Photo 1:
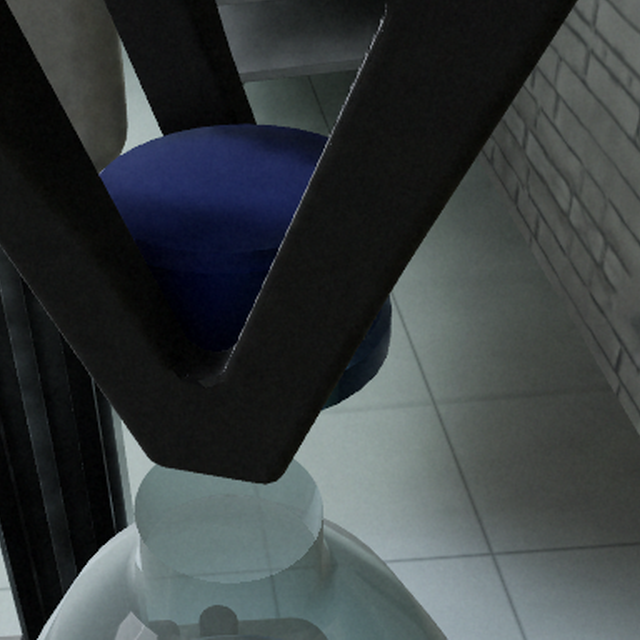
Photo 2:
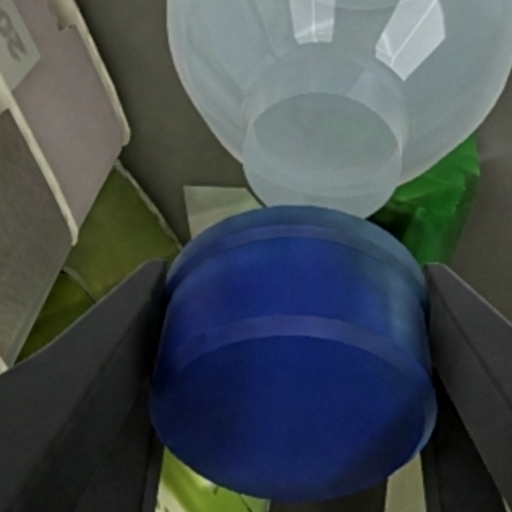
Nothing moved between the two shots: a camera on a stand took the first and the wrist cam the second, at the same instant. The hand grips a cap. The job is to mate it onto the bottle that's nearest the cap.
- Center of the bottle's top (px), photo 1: (227, 505)
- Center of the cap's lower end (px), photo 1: (235, 330)
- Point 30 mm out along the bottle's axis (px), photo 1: (217, 341)
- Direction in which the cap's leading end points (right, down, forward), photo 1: [0.12, 0.84, 0.52]
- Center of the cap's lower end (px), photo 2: (295, 313)
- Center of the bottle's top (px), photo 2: (321, 163)
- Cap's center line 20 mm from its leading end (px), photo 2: (291, 428)
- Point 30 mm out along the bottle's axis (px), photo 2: (303, 285)
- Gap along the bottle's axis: 32.8 mm
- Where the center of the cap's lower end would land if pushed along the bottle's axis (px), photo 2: (317, 176)
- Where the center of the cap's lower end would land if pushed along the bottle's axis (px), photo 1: (244, 512)
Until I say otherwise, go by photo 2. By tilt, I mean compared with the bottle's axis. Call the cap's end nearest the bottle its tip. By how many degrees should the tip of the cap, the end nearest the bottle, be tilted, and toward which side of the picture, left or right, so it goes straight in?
5° to the right
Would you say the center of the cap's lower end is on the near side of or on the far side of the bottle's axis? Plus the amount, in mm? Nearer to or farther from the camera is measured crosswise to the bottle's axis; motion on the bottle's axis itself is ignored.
Far side, 2.6 mm
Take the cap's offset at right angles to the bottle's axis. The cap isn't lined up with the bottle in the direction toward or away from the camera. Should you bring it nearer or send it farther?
Nearer
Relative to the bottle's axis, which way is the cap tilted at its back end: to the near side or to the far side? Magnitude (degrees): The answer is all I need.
Near side, 1°
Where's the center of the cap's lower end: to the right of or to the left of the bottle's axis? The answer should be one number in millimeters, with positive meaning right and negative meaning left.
-0.4
